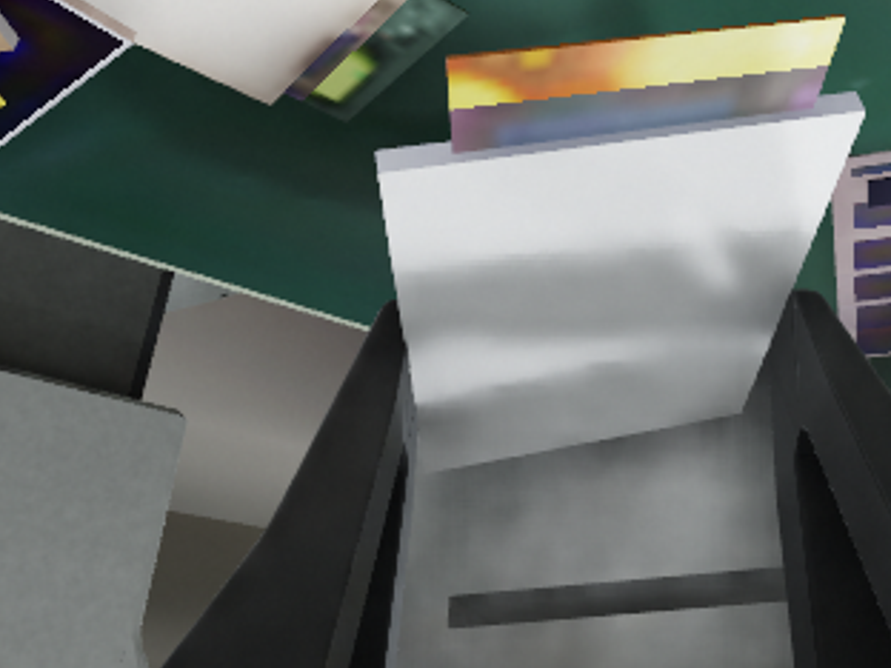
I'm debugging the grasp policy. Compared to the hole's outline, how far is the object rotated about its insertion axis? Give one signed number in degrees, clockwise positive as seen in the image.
-12°
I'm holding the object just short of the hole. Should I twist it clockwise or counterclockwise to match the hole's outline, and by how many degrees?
Clockwise, 12 degrees.
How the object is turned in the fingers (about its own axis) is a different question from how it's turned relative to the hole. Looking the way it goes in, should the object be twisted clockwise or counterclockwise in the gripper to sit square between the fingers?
It should be twisted clockwise in the gripper.
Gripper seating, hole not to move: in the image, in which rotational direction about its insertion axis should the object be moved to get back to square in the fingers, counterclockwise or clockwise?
Clockwise
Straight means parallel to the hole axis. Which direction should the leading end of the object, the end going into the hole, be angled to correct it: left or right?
right
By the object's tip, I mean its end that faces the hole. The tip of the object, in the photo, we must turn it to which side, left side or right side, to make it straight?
right
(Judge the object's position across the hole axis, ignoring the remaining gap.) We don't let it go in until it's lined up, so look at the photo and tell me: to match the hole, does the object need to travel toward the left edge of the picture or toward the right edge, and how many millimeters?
Toward the right edge, 2.5 mm
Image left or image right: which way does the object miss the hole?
Image left
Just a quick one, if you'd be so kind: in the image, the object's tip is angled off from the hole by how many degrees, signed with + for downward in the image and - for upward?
+3°
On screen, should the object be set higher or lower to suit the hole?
lower
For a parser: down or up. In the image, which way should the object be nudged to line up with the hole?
down
